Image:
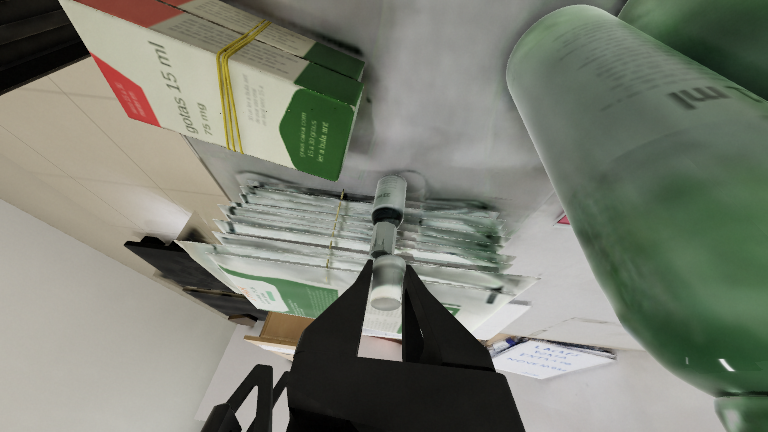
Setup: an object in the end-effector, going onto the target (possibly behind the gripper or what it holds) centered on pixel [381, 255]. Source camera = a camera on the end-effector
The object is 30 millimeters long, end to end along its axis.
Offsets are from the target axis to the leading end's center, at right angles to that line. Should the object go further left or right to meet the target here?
left
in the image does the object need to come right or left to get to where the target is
left
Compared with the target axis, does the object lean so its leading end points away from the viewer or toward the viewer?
away
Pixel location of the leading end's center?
(389, 263)
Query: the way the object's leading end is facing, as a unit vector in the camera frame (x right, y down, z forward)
[0.09, -0.66, 0.74]
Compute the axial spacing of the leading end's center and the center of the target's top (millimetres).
5
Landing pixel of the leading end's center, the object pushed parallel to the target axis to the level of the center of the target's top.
(390, 257)
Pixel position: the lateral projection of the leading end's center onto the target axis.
(380, 262)
